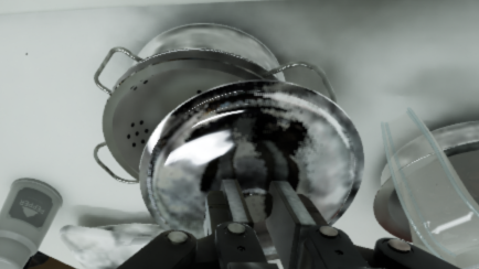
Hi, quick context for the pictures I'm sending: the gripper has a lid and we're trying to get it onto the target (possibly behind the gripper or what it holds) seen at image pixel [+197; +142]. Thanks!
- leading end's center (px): [247, 180]
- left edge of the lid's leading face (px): [139, 178]
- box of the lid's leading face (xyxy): [139, 79, 362, 255]
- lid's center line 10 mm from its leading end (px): [251, 195]
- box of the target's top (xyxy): [101, 58, 300, 202]
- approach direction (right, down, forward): [0.17, -0.72, 0.68]
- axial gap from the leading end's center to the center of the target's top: 26.5 mm
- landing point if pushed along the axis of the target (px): [248, 139]
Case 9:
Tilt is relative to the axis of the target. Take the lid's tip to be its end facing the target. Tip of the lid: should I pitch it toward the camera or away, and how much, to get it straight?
Toward, 13.0°
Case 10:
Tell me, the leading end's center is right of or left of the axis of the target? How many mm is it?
25.4 mm right
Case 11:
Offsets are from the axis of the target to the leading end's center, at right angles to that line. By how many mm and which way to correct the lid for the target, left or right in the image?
25.4 mm left
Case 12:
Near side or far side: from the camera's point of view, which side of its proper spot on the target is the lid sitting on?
Near side
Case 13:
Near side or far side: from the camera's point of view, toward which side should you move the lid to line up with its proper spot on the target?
Far side
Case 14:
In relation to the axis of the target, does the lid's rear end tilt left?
no
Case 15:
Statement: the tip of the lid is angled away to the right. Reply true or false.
false
